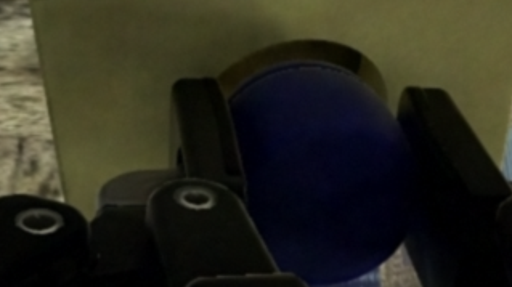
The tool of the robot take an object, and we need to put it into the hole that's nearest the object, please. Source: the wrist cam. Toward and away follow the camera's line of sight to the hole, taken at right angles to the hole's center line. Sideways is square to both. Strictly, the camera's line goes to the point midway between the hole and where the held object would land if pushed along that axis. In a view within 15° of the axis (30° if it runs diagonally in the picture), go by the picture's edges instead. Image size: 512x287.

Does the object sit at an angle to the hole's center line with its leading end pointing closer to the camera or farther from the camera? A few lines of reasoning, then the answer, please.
Leading end at (297, 138)
20 mm back along its center line: (320, 197)
If it were straight, that would be at (332, 227)
The difference has a component of 27.4 px closer to the camera
At about 4.4 px/mm, that's 27.4 / 4.4 = 6.2 mm
Its rear end leans asin(6.2 / 20) = 18° that way, so its leading end points farther from the camera
So: Farther
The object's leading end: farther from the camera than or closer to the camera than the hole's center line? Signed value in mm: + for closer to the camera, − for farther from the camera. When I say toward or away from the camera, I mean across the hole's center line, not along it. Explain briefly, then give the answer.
Leading end at (297, 138), hole at (290, 119)
Gap along the axis ≈ 5.0 mm
Pushed straight in, it lands at (289, 118)
Its miss has a component of 0.9 px closer to the camera
Scale that way ≈ 4.19 px/mm
Offset = 0.9 / 4.19 = 0.2 mm
So: 0.2
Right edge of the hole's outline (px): (385, 83)
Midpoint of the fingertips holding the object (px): (302, 140)
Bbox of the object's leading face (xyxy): [208, 56, 385, 216]
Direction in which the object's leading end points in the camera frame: [-0.02, -0.31, 0.95]
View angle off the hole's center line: 45°
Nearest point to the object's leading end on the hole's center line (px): (297, 139)
